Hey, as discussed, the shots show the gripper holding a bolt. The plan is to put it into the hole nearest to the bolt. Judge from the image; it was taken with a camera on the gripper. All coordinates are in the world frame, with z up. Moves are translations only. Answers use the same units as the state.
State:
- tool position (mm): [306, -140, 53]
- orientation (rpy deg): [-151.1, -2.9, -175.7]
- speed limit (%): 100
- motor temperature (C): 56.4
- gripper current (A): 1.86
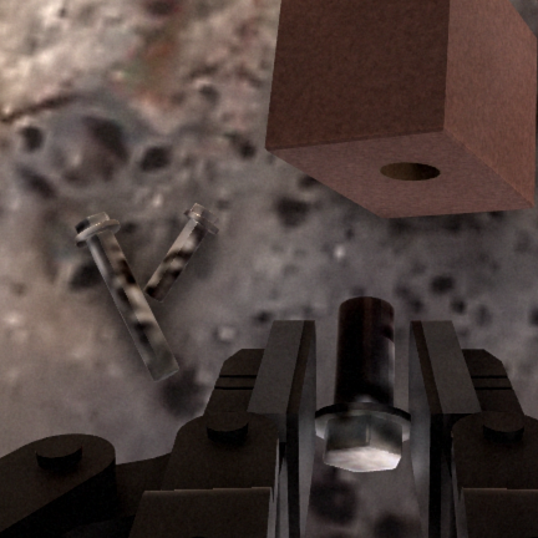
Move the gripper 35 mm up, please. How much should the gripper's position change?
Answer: [0, 0, 35]
